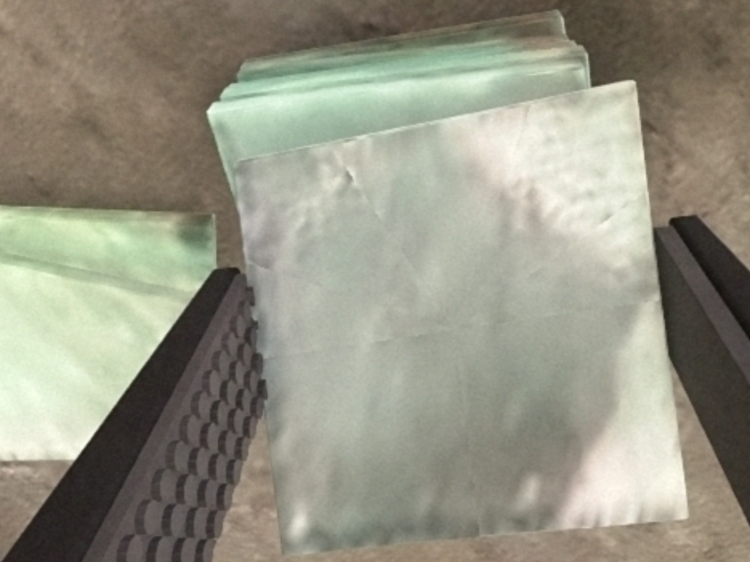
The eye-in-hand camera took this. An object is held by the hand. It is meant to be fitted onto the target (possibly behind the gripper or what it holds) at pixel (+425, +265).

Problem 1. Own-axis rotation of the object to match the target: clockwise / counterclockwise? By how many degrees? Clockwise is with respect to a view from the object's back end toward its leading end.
1° counterclockwise

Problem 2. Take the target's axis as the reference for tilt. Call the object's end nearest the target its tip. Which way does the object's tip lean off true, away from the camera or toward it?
Away

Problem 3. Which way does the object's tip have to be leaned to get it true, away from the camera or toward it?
Toward

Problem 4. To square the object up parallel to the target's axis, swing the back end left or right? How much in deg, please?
3° right

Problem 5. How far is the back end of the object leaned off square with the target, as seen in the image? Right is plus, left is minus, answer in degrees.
-3°

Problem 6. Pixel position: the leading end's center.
(454, 316)

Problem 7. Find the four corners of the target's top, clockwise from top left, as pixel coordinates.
(204, 113), (587, 57), (614, 395), (298, 428)

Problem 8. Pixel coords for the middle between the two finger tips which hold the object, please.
(456, 278)

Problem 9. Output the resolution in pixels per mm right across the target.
5.6

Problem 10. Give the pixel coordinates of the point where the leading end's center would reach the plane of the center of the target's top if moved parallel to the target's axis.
(451, 264)

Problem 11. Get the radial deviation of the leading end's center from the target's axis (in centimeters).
0.5
